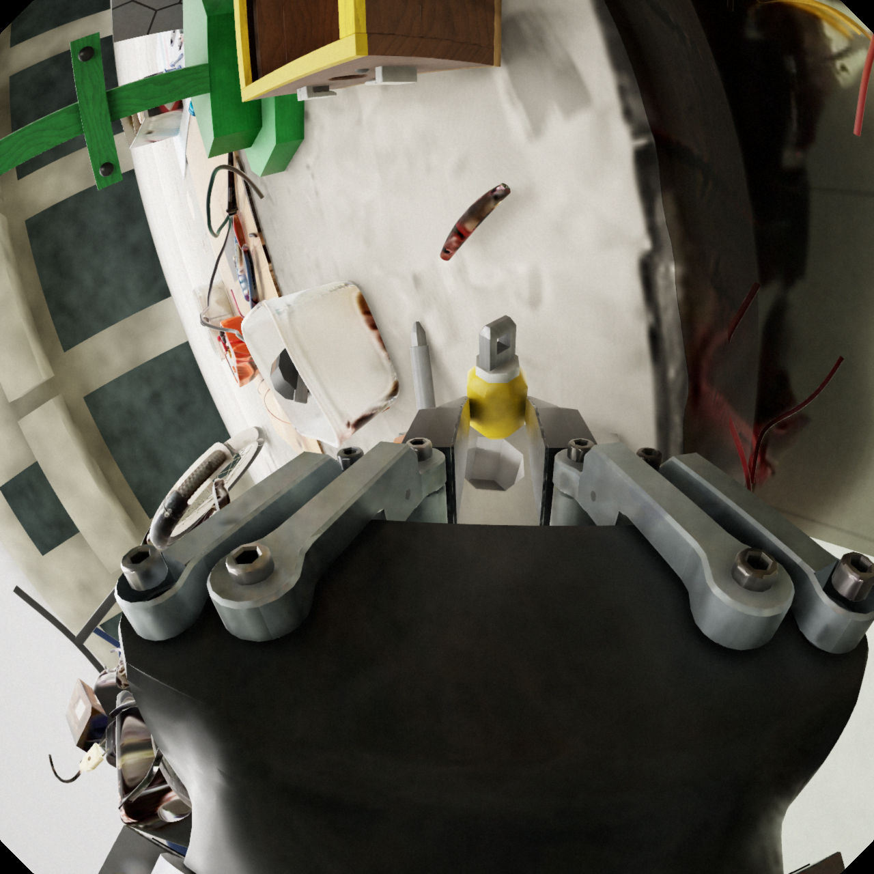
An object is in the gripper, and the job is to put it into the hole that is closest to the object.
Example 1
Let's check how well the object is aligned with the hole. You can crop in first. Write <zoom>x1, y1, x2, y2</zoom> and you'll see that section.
<zoom>370, 300, 630, 560</zoom>
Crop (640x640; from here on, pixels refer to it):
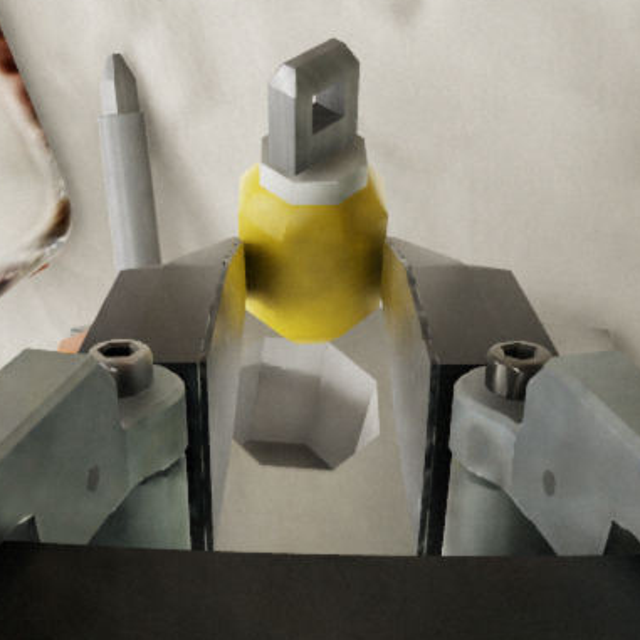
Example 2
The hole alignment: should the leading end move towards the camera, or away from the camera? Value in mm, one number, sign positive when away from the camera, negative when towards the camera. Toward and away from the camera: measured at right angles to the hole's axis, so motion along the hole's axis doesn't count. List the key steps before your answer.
Leading end at [309, 320], hole at [297, 400]
Gap along the axis ≈ 9.4 mm
Pushed straight in, it lands at [301, 361]
Its miss has a component of 39.5 px away from the camera
Scale that way ≈ 4.87 px/mm
Offset = 39.5 / 4.87 = 8.1 mm
Answer: -8.1
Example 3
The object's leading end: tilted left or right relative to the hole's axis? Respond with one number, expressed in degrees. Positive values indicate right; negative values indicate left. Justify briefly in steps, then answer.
Leading end at [309, 320]
30 mm back along its center line: [313, 159]
If it were straight, that would be at [339, 163]
The difference has a component of 26.2 px left
At about 7.6 px/mm, that's 26.2 / 7.6 = 3.4 mm
Its back end leans asin(3.4 / 30) = 7° that way, so its leading end points right
Answer: 7
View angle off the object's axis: 45°
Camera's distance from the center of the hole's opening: 15.5 cm
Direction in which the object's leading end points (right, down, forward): [0.08, 0.69, 0.72]
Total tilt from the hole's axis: 7°
